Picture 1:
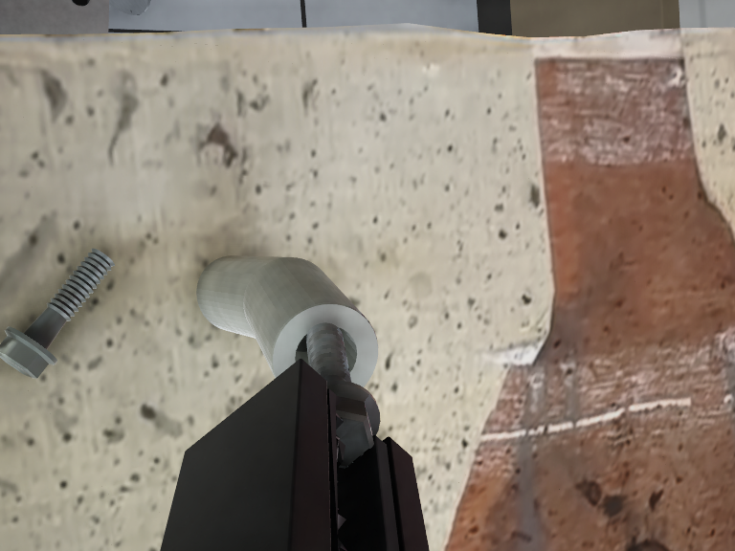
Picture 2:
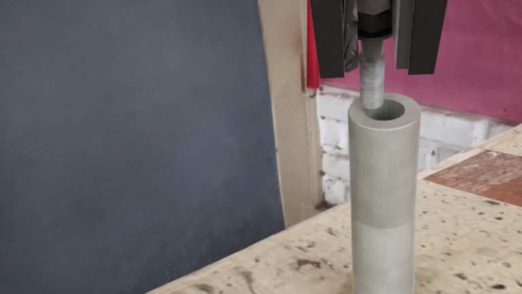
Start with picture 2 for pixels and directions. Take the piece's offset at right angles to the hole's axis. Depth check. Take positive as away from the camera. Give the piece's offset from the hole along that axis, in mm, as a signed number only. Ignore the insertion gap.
+2.4
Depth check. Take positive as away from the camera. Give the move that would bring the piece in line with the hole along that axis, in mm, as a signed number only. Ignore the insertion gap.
-2.4
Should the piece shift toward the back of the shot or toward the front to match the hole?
Toward the front
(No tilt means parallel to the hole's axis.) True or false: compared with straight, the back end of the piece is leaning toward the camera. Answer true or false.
true
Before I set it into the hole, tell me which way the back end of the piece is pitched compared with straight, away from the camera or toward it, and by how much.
Toward the camera by 12.8°
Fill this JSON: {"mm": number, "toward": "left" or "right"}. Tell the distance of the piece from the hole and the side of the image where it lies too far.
{"mm": 3.9, "toward": "left"}
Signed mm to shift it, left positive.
-3.9 mm
